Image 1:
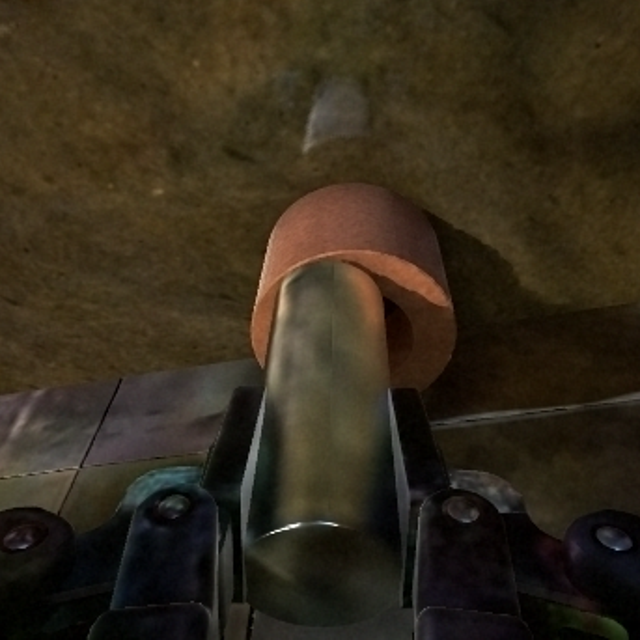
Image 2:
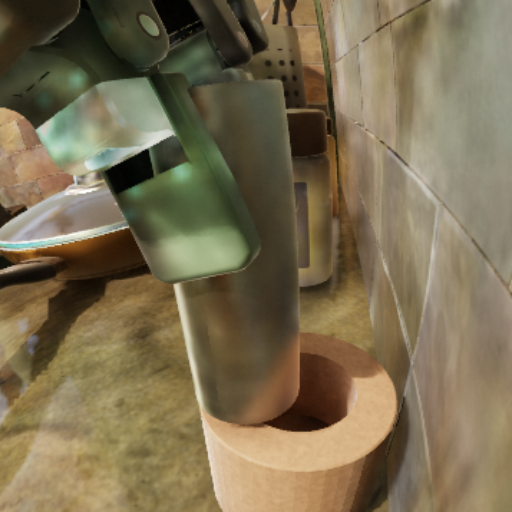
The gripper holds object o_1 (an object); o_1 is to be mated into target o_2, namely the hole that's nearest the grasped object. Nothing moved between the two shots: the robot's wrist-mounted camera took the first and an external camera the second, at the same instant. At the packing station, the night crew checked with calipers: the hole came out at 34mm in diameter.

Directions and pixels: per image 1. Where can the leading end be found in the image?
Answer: [329, 305]
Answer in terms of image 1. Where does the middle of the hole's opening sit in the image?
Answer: [353, 339]
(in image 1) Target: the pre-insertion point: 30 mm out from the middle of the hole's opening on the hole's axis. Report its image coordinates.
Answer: [354, 417]
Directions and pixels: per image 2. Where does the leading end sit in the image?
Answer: [247, 388]
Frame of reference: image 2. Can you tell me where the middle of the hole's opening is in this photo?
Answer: [298, 388]
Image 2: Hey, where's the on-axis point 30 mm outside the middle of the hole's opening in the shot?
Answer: [299, 294]
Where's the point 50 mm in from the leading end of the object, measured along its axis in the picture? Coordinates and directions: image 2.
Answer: [227, 213]
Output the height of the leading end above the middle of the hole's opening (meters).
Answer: 0.002 m
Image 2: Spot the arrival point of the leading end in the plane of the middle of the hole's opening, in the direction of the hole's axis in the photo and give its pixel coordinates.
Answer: [247, 394]
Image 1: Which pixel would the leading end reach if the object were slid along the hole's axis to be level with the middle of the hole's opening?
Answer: [329, 300]
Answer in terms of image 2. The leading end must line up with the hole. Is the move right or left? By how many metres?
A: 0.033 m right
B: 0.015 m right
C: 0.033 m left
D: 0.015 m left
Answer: B
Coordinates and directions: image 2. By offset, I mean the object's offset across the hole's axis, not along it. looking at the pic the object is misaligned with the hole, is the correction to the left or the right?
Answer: to the right
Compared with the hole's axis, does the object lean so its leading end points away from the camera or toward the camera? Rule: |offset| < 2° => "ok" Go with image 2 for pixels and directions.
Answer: ok
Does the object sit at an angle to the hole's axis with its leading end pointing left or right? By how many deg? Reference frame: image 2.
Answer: 0°
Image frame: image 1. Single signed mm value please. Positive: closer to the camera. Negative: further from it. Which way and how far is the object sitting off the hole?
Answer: 13
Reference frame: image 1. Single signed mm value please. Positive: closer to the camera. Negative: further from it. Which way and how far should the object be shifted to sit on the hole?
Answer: -13
